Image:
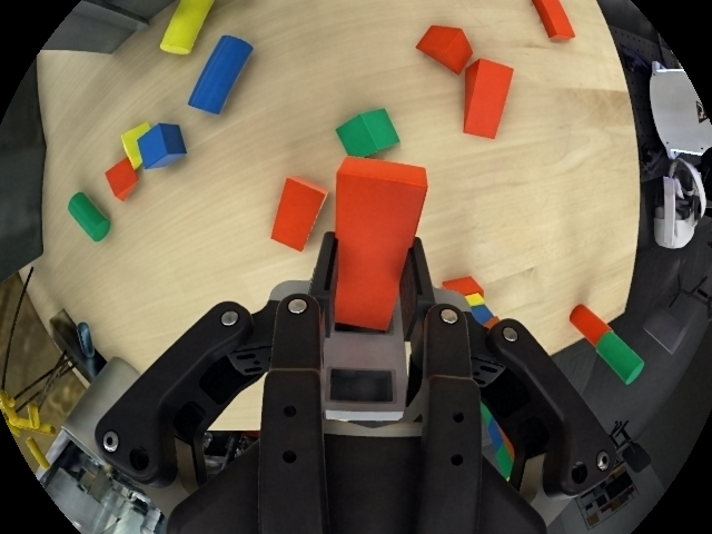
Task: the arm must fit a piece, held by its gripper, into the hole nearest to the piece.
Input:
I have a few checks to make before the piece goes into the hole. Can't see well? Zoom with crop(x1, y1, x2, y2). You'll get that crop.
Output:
crop(220, 80, 490, 350)
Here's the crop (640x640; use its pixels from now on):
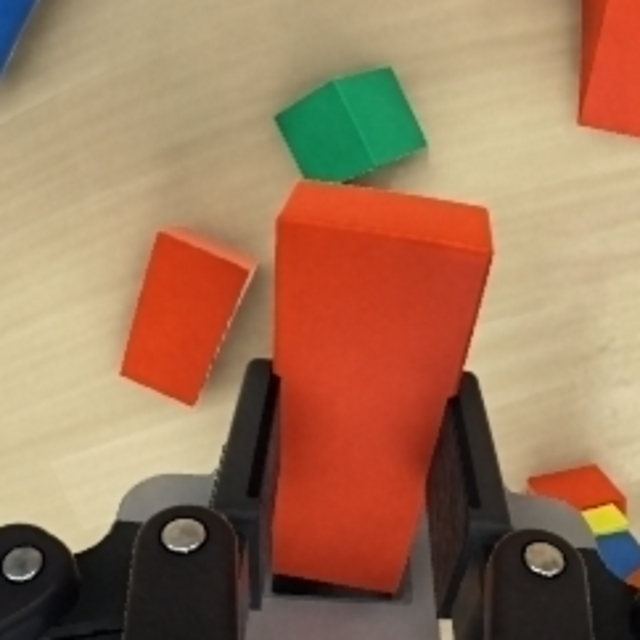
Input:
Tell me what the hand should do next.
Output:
Twist the piece 8° counterclockwise, as seen from its tail end. Then guide it straight in.
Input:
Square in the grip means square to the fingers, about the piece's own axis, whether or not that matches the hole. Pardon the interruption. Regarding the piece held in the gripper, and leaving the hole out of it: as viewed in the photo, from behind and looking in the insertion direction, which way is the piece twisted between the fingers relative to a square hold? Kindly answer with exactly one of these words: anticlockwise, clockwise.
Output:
clockwise
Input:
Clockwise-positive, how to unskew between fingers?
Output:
-7°
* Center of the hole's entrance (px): (337, 566)
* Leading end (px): (338, 559)
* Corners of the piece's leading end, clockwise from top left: (284, 524), (402, 544), (396, 595), (271, 573)
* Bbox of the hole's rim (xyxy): [269, 533, 403, 600]
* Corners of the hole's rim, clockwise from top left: (274, 533), (400, 541), (403, 600), (269, 593)
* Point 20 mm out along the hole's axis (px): (346, 520)
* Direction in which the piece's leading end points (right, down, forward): [-0.06, 0.68, 0.73]
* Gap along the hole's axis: 3.4 mm
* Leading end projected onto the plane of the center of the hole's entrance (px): (337, 566)
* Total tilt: 2°
